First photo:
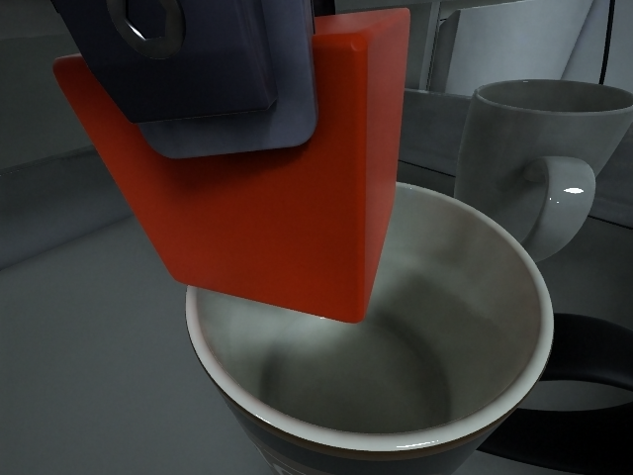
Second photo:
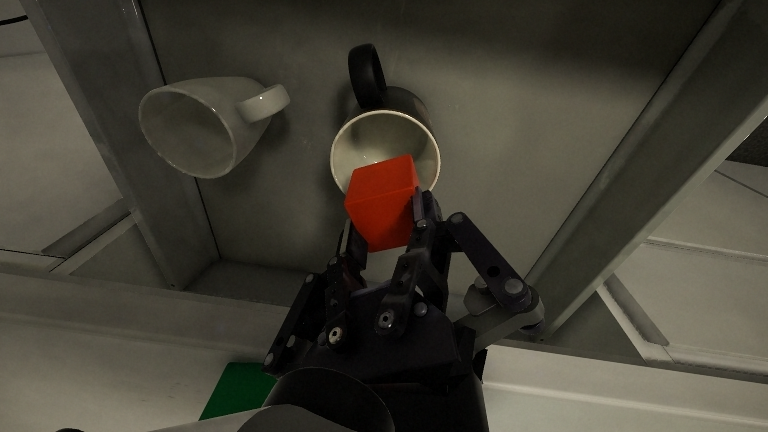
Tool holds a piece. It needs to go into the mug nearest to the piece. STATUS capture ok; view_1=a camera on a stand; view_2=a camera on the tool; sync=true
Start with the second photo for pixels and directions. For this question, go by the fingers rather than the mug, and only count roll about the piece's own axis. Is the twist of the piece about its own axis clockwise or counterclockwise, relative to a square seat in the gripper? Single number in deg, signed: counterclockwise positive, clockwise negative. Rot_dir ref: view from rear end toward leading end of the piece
-14
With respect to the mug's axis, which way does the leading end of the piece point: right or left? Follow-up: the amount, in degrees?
2° left
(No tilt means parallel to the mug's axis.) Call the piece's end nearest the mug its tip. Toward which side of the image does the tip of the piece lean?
Left
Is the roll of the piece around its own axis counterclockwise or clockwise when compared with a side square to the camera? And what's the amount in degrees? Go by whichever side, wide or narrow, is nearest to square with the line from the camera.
19° counterclockwise
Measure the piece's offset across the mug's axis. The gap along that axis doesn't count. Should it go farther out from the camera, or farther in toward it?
Farther in toward the camera, 16.3 mm.
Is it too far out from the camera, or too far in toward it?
Too far out from the camera, 16.3 mm.
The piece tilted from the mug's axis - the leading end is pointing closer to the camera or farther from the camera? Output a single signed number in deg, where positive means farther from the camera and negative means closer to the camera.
-1
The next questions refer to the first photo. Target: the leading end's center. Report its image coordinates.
(296, 237)
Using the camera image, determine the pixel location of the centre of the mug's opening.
(355, 254)
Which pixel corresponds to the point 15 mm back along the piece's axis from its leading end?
(287, 193)
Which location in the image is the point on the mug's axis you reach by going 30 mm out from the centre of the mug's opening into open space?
(359, 148)
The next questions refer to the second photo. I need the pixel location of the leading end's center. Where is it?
(390, 186)
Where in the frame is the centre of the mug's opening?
(384, 167)
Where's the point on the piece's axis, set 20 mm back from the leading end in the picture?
(389, 200)
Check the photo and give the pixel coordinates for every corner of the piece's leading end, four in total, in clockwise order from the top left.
(352, 168), (410, 152), (425, 203), (373, 215)
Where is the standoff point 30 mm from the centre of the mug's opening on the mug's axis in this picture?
(381, 185)
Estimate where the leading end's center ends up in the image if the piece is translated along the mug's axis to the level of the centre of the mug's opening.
(390, 185)
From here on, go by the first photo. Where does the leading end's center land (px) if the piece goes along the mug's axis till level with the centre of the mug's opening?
(296, 242)
